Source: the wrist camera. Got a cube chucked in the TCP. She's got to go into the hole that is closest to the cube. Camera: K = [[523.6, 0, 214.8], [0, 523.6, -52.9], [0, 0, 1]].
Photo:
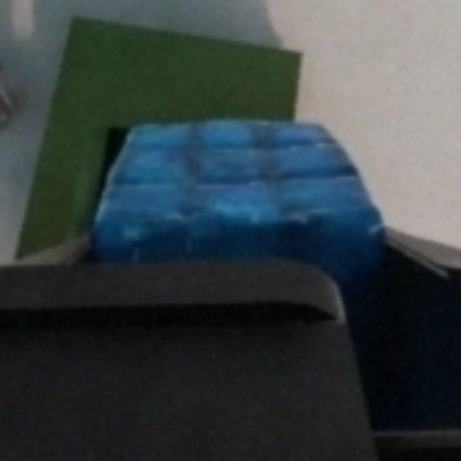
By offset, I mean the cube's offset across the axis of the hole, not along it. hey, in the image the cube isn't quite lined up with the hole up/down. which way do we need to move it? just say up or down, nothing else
down
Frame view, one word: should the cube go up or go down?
down
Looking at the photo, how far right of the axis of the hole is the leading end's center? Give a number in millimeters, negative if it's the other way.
31.3
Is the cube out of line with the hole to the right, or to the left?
right
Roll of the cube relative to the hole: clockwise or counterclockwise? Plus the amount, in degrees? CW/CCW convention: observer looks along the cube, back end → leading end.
10.4° counterclockwise
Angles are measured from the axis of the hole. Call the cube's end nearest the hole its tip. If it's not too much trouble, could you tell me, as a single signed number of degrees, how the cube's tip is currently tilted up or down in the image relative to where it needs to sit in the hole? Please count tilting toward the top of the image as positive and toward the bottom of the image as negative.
+15.3°
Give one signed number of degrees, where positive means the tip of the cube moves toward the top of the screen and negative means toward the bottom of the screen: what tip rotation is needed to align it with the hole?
-15.3
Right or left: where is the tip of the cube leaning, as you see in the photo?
left
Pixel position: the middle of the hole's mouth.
(154, 223)
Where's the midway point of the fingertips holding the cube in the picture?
(230, 227)
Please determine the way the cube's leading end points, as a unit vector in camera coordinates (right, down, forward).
[0.00, 0.03, 1.00]
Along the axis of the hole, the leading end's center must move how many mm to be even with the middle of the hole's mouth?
Can't tell exactly from this far: roughly 31 to 54 mm. A closer look would settle it.
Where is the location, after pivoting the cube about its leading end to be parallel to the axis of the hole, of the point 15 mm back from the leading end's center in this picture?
(227, 225)
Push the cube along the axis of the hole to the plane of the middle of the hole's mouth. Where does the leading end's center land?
(237, 195)
